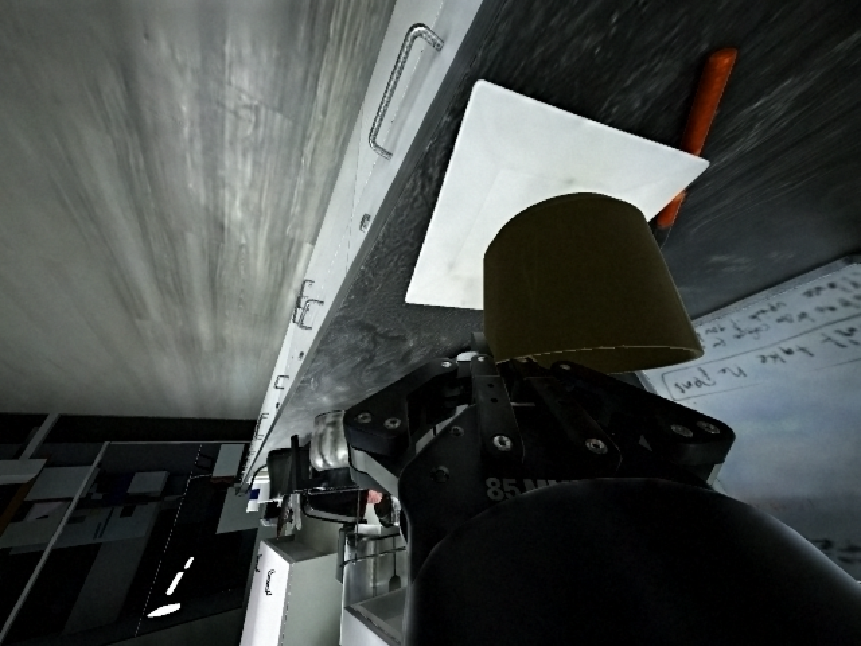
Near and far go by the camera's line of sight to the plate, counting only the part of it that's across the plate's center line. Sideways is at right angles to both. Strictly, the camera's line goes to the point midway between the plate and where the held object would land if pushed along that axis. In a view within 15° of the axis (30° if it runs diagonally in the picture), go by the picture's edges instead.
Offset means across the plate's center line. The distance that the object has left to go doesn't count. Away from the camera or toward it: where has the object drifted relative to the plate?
Toward it
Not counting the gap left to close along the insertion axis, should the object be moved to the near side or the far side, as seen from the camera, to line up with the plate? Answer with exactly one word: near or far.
far
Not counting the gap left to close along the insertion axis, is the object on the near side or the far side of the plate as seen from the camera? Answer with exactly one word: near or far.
near
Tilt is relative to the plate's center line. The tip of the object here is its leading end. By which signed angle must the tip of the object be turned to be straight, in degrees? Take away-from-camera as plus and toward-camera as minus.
+8°
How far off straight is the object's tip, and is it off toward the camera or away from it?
8°, toward the camera
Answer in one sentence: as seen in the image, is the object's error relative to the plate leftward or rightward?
Its error is rightward.
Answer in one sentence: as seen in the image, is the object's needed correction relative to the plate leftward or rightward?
Its needed correction is leftward.
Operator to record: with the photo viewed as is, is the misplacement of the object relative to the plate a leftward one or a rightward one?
Rightward
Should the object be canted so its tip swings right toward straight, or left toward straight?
Left
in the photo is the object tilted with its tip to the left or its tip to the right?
right
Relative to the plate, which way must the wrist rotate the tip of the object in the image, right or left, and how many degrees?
Left, 13 degrees
